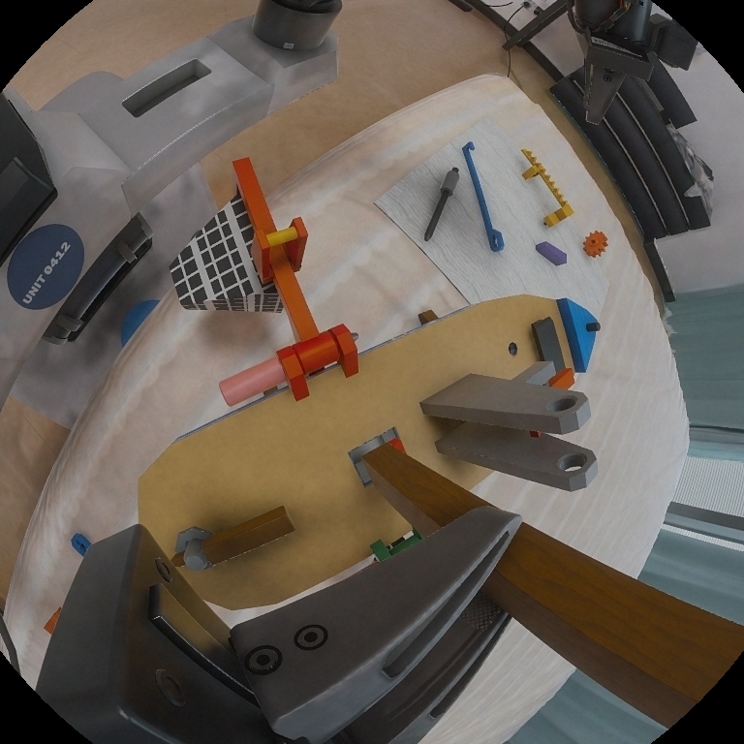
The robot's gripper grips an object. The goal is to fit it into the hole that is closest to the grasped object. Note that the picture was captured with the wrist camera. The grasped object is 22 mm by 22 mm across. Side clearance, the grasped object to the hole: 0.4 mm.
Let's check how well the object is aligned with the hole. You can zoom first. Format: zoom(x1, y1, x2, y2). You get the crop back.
zoom(310, 430, 470, 590)
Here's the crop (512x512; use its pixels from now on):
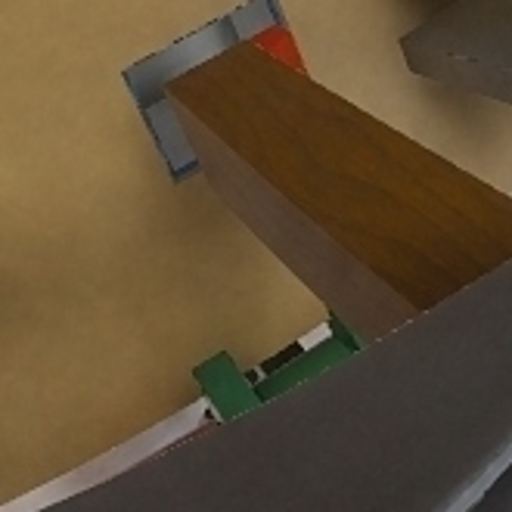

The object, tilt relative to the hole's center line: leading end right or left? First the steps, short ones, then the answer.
Leading end at (241, 104)
50 mm back along its center line: (393, 218)
If it were straight, that would be at (405, 200)
The difference has a component of 10.7 px left
At about 6.93 px/mm, that's 10.7 / 6.93 = 1.5 mm
Its tail end leans asin(1.5 / 50) = 2° that way, so its leading end points right
Answer: Right

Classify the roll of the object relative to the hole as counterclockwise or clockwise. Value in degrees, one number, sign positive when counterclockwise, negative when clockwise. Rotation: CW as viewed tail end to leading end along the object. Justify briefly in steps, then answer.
Across its leading end, its midline runs from (185, 135) to (296, 72)
Matched to the hole, that would run from (184, 135) to (296, 73)
So it's rolled about 1° counterclockwise
Answer: +1

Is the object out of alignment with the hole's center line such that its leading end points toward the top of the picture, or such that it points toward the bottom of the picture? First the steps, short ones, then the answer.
Leading end at (241, 104)
50 mm back along its center line: (393, 218)
If it were straight, that would be at (405, 200)
The difference has a component of 16.3 px toward the bottom of the picture
At about 7.34 px/mm, that's 16.3 / 7.34 = 2.2 mm
Its tail end leans asin(2.2 / 50) = 3° that way, so its leading end points toward the top of the picture
Answer: Up

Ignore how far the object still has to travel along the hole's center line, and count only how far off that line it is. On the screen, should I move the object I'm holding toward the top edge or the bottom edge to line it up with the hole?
bottom
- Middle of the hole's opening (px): (224, 87)
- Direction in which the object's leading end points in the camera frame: [-0.34, -0.04, 0.94]
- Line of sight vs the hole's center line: 27°
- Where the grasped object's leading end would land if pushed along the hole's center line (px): (207, 83)
